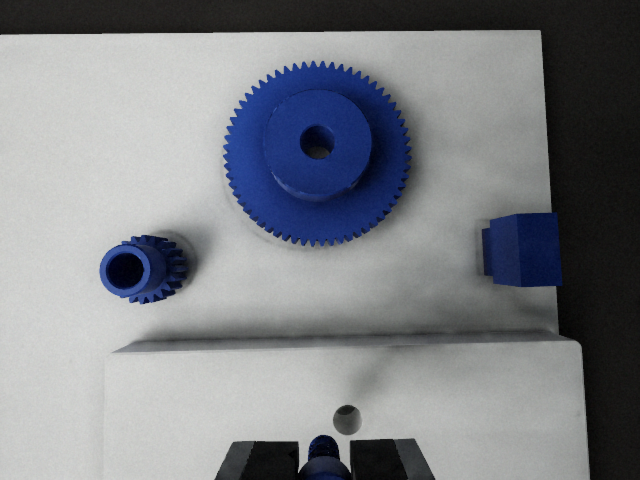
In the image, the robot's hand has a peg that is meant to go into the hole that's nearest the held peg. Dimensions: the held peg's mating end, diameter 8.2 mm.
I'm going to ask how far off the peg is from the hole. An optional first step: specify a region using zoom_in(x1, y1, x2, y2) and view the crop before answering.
zoom_in(270, 340, 410, 480)
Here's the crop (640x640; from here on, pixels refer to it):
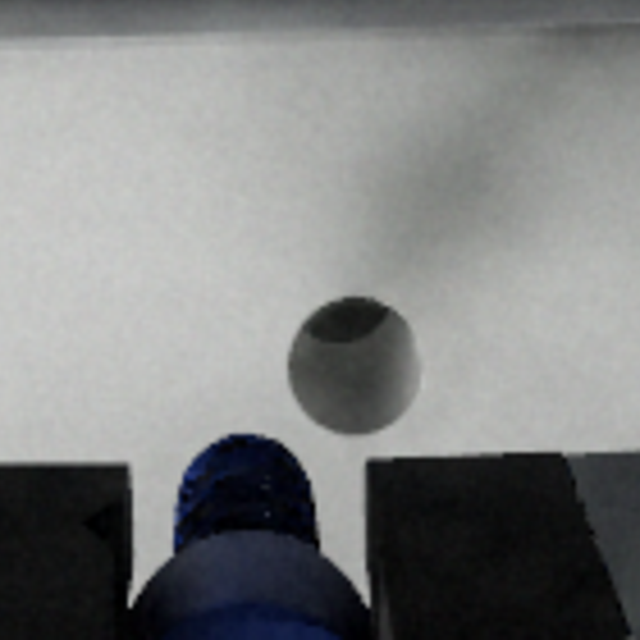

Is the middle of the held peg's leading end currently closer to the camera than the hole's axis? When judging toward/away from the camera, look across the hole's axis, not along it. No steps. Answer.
no

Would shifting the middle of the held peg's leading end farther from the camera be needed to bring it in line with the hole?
no

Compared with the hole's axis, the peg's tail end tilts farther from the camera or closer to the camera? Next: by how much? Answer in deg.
closer, 7 deg

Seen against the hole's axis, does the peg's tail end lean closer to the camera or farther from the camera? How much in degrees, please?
closer, 7 deg
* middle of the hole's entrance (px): [356, 366]
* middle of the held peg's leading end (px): [245, 504]
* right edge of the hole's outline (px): [421, 356]
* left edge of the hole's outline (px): [290, 376]
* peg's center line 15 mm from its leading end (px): [247, 621]
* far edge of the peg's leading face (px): [254, 579]
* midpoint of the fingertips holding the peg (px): [250, 585]
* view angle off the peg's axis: 20 deg
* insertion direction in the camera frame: [-0.02, 0.06, 1.00]
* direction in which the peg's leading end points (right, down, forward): [0.00, 0.19, 0.98]
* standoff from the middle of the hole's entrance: 12.7 mm
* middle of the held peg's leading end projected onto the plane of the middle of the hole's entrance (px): [239, 404]
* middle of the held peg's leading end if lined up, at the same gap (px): [376, 461]
